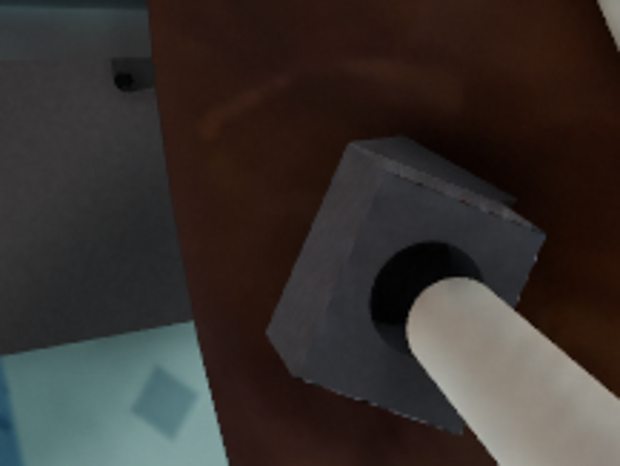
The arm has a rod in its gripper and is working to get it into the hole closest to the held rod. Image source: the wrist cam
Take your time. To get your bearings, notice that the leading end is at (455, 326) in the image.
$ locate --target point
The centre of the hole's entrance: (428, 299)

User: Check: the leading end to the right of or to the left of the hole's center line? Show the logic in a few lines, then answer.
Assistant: Leading end at (455, 326), hole at (428, 299)
Gap along the axis ≈ 9.9 mm
Pushed straight in, it lands at (441, 312)
Its miss has a component of 13.4 px to the right
Scale that way ≈ 6.03 px/mm
Offset = 13.4 / 6.03 = 2.2 mm
Answer: Right
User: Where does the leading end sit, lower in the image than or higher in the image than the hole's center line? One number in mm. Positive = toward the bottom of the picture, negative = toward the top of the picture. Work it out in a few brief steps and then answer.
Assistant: Leading end at (455, 326), hole at (428, 299)
Gap along the axis ≈ 9.9 mm
Pushed straight in, it lands at (441, 312)
Its miss has a component of 14.3 px toward the bottom of the picture
Scale that way ≈ 6.02 px/mm
Offset = 14.3 / 6.02 = 2.4 mm
Answer: +2.4
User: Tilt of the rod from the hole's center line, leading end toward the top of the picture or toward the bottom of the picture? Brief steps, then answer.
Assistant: Leading end at (455, 326)
50 mm back along its center line: (514, 387)
If it were straight, that would be at (540, 408)
The difference has a component of 23.0 px toward the top of the picture
At about 7.22 px/mm, that's 23.0 / 7.22 = 3.2 mm
Its tail end leans asin(3.2 / 50) = 4° that way, so its leading end points toward the bottom of the picture
Answer: Down
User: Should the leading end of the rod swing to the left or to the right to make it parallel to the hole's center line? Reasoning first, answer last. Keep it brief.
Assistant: Leading end at (455, 326)
50 mm back along its center line: (514, 387)
If it were straight, that would be at (540, 408)
The difference has a component of 25.7 px to the left
At about 7.14 px/mm, that's 25.7 / 7.14 = 3.6 mm
Its tail end leans asin(3.6 / 50) = 4° that way, so its leading end points to the right
Answer: Left
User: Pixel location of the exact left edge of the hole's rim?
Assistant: (369, 304)
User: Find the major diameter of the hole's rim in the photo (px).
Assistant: 120 px
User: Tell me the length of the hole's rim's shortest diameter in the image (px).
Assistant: 111 px
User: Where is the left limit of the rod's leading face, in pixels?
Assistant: (406, 330)
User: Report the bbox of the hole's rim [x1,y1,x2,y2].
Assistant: [369, 241, 485, 357]
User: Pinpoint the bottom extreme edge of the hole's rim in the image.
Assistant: (428, 357)
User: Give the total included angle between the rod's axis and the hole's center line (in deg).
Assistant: 6°
